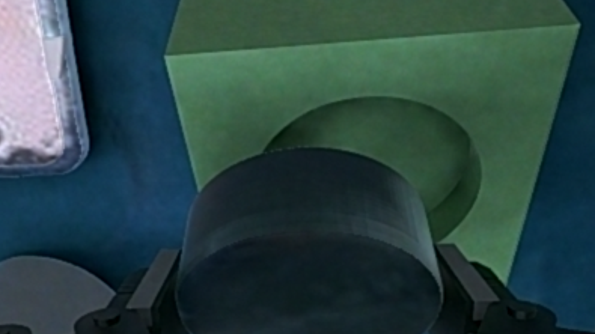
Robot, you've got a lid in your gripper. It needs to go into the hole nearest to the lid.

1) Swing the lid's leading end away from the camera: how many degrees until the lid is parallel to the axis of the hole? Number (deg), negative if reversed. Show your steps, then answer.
If it were straight, the lid would be seen about 46° from end-on
It's seen about 51° from end-on
Its back end leans 51 - 46 = 5° farther from the camera, so its leading end points closer to the camera
Answer: 5
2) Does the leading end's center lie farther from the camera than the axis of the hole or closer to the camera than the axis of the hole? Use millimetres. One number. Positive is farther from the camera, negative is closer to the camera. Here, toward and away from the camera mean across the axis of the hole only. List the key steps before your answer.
Leading end at [306, 233], hole at [365, 192]
Gap along the axis ≈ 23.6 mm
Pushed straight in, it lands at [304, 173]
Its miss has a component of 24.0 px closer to the camera
Scale that way ≈ 2.56 px/mm
Offset = 24.0 / 2.56 = 9.4 mm
Answer: -9.4
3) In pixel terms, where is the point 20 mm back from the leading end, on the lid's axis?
[308, 299]
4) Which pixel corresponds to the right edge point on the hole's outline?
[482, 181]
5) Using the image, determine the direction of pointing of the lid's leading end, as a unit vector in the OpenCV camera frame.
[0.00, -0.75, 0.66]
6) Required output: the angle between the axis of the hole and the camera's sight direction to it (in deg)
43°
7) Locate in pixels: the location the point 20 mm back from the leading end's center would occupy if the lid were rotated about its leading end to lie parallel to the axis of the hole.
[308, 295]
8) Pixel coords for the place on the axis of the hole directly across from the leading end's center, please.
[374, 251]
